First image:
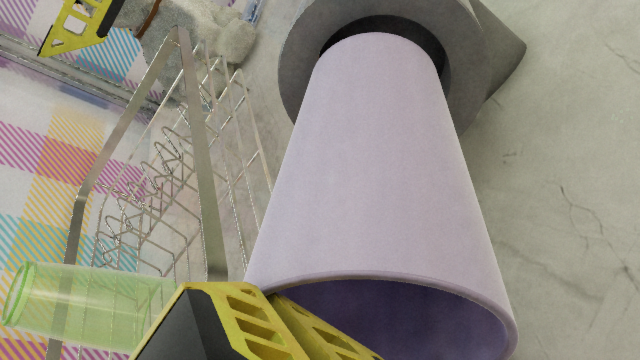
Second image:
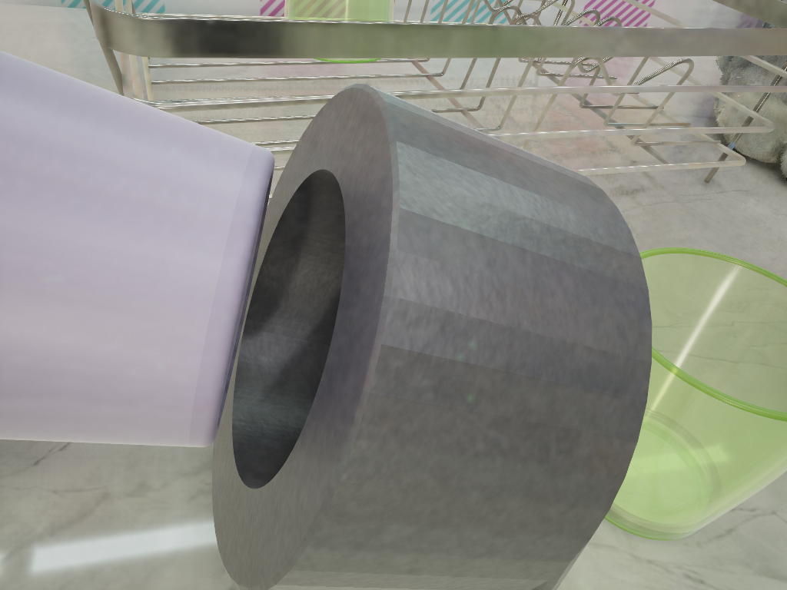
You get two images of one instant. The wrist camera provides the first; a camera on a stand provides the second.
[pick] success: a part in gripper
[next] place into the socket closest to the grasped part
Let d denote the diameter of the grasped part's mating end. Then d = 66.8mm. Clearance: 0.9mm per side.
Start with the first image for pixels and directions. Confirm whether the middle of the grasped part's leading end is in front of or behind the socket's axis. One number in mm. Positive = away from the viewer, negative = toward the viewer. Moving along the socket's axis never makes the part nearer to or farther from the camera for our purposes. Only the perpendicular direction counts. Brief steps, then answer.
The first image: leading end at (373, 86), socket at (380, 83)
The second image: leading end at (246, 298), socket at (279, 323)
Let g be the gap along the axis, d the offset away from the first image's camera, and s the offset to the right in the first image
s ≈ -3.5 mm
In the first image it looks 1.3 mm out along the axis: 0.43 g + 0.9 d + 0.01 s = 1.3
In the second image it looks 7.8 mm out along the axis: 0.97 g + 0.26 d = 7.8
Solving: g = 8.8 mm, d = -2.7 mm
Answer: -2.7
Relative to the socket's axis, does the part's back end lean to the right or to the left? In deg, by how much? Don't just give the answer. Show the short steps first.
Leading end at (373, 86)
50 mm back along its center line: (372, 161)
If it were straight, that would be at (370, 140)
The difference has a component of 2.3 px to the right
At about 2.45 px/mm, that's 2.3 / 2.45 = 0.9 mm
Its back end leans asin(0.9 / 50) = 1° that way, so its leading end points to the left
Answer: 1 degree right
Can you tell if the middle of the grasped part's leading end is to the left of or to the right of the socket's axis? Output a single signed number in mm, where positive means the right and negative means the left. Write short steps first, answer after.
Leading end at (373, 86), socket at (380, 83)
Gap along the axis ≈ 8.8 mm
Pushed straight in, it lands at (373, 78)
Its miss has a component of 7.1 px to the left
Scale that way ≈ 2.01 px/mm
Offset = 7.1 / 2.01 = 3.5 mm
Answer: -3.5
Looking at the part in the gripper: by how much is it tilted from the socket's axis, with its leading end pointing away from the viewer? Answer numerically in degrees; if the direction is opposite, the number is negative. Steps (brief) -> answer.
Leading end at (373, 86)
50 mm back along its center line: (372, 161)
If it were straight, that would be at (370, 140)
The difference has a component of 22.4 px away from the viewer
At about 2.04 px/mm, that's 22.4 / 2.04 = 11.0 mm
Its back end leans asin(11.0 / 50) = 13° that way, so its leading end points toward the viewer
Answer: -13
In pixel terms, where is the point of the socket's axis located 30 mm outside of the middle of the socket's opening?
(380, 112)
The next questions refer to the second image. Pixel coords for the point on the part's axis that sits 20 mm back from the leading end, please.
(145, 278)
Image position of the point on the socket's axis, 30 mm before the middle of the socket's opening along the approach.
(132, 291)
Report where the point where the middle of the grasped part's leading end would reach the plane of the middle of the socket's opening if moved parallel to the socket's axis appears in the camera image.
(286, 307)
